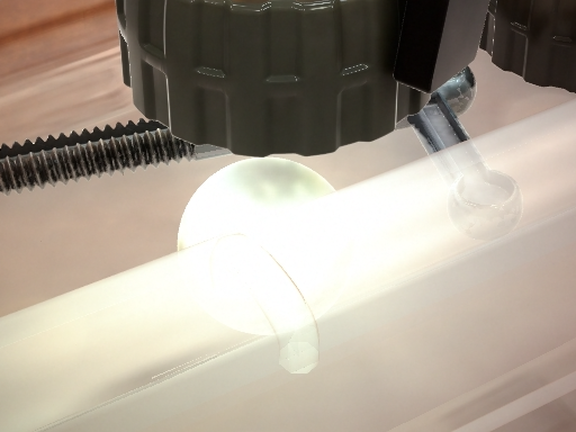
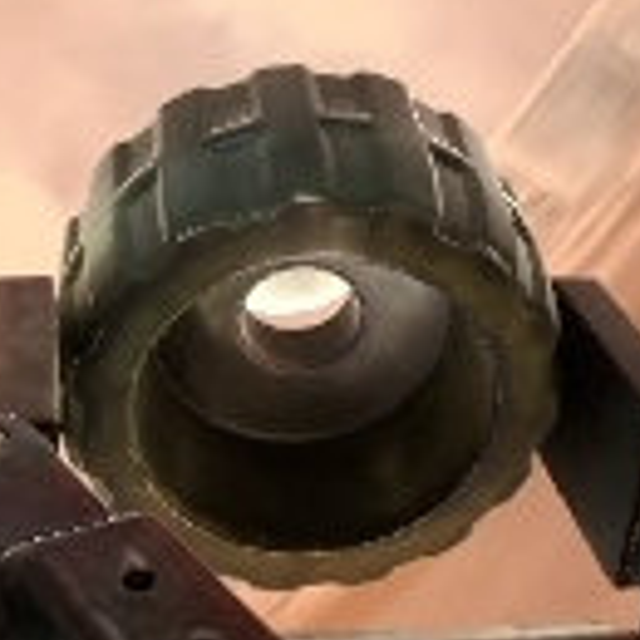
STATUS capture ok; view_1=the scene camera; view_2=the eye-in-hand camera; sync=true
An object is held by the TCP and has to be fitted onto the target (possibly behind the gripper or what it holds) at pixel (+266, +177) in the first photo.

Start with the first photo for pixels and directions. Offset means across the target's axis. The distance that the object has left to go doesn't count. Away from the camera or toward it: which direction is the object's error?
Away from the camera.
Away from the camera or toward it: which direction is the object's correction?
Toward the camera.
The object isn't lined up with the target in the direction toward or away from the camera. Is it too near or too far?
Too far
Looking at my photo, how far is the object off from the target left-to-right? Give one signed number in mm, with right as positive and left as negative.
+3 mm
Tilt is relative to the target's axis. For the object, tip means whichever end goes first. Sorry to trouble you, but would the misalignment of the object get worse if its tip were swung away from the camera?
No
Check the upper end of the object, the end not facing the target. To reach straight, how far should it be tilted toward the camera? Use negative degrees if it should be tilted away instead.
1.9°
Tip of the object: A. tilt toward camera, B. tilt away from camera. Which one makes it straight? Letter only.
B
